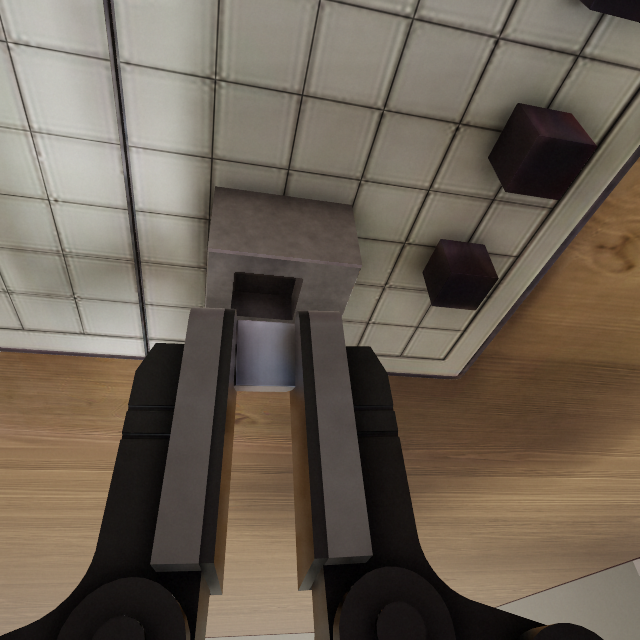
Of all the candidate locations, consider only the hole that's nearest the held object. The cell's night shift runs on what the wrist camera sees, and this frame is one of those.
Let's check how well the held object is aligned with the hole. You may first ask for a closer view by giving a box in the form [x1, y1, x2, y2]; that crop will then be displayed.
[140, 190, 350, 400]
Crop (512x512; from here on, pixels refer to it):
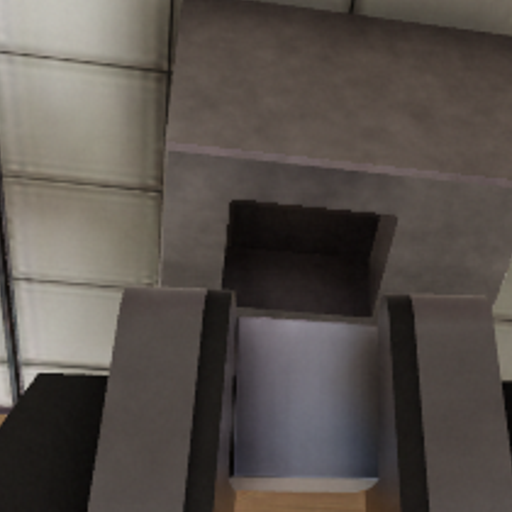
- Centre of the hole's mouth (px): (305,262)
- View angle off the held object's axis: 78 degrees
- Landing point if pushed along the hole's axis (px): (303,261)
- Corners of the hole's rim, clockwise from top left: (230,198), (399,215), (371,318), (219,305)
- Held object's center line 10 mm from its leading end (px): (299,476)
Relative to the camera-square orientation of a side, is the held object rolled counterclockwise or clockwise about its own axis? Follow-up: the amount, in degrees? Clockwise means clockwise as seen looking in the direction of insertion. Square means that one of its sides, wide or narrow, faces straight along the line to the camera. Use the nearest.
12 degrees clockwise
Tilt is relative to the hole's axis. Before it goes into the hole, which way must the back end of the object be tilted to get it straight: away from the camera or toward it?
The back end must be tilted 26° toward the camera.
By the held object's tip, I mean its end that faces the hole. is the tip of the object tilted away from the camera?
no
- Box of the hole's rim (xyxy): [219, 198, 399, 318]
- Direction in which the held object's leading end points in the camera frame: [-0.01, -0.97, 0.23]
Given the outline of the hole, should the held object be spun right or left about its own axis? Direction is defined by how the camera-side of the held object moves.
Left
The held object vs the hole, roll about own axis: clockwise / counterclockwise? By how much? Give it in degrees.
6 degrees clockwise
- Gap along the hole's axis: 7.3 mm
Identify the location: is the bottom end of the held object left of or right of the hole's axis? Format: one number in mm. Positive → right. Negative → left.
-0.2
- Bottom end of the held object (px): (302,337)
